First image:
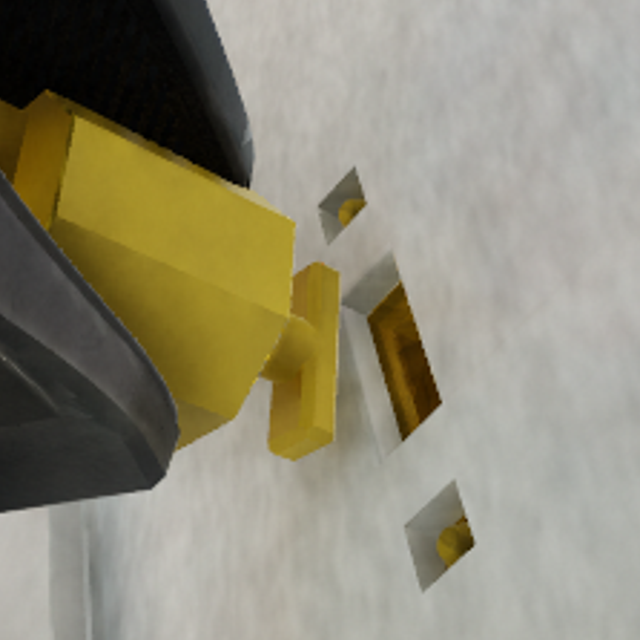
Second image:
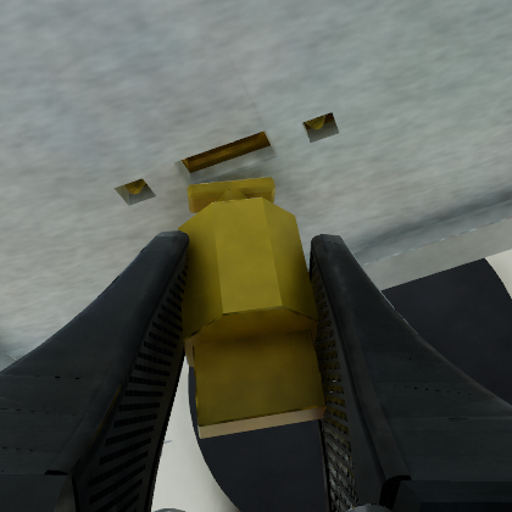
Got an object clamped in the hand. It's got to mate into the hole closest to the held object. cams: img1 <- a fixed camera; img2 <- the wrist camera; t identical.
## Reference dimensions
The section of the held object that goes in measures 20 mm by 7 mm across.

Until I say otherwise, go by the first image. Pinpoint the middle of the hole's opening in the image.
(383, 348)
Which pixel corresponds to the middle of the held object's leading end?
(322, 364)
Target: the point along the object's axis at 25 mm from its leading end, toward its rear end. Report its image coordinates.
(118, 278)
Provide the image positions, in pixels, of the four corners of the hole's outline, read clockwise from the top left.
(388, 250), (436, 400), (377, 458), (336, 303)
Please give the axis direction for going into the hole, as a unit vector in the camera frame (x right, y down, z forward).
[0.74, 0.45, 0.50]
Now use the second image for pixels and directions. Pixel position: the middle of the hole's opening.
(226, 160)
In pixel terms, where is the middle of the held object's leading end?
(230, 187)
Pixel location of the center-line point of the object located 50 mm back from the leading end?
(261, 406)
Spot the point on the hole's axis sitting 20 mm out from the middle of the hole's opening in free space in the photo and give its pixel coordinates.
(235, 230)
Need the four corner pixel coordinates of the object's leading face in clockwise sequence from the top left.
(186, 182), (273, 173), (272, 192), (188, 201)
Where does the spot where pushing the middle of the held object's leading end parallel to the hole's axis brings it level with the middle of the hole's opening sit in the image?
(229, 178)
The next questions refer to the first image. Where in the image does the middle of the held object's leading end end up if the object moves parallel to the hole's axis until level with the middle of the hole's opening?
(343, 374)
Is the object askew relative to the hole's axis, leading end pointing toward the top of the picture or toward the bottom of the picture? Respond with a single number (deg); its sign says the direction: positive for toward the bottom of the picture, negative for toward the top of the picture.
-1
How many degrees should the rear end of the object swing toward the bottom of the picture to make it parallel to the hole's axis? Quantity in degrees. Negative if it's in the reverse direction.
-1
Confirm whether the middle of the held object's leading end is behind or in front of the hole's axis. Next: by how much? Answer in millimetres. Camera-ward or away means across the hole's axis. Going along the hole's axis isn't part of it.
behind, 4.8 mm
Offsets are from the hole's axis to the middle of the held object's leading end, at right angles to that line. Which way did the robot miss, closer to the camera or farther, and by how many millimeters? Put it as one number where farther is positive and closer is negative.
+4.8 mm
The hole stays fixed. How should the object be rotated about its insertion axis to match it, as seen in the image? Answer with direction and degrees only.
counterclockwise 20 degrees
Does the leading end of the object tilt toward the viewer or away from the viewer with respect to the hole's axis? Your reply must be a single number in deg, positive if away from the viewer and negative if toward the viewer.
-1
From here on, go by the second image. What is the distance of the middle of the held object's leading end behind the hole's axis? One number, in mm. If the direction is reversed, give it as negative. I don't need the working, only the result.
6.2
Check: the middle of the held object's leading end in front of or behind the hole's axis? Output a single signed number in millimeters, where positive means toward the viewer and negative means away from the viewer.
-6.2
